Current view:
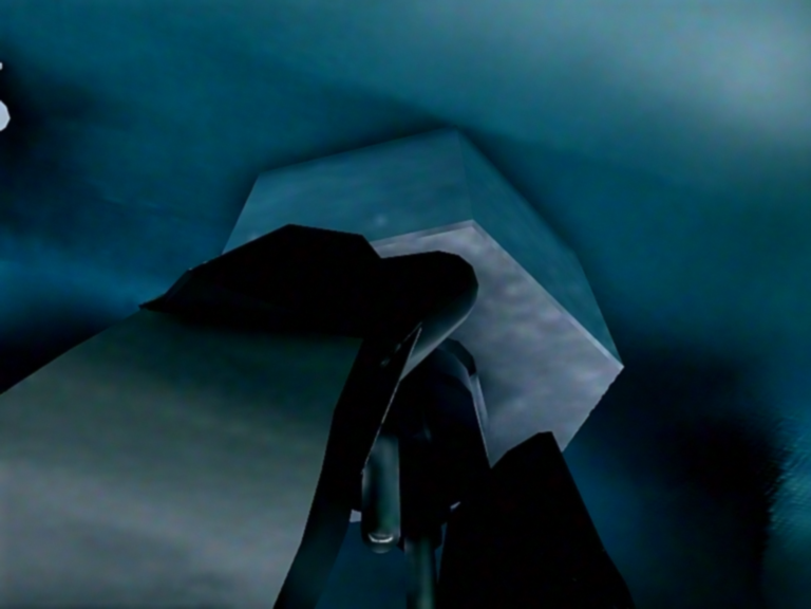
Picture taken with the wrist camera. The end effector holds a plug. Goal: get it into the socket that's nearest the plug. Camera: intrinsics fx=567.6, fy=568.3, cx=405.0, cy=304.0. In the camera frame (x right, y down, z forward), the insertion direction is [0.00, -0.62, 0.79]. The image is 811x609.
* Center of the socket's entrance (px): [397, 408]
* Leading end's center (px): [399, 418]
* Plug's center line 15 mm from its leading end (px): [401, 501]
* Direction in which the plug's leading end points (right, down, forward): [-0.03, -0.53, 0.85]
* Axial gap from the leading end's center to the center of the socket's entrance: 6.3 mm
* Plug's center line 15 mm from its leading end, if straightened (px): [398, 509]
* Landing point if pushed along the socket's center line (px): [399, 387]
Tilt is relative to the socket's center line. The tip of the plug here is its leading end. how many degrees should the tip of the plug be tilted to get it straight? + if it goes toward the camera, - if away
+7°
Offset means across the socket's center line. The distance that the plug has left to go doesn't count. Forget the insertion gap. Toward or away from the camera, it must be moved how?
Away from the camera
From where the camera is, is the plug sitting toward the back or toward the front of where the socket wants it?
front
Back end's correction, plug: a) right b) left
b
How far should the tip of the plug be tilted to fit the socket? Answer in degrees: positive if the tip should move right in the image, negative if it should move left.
+2°
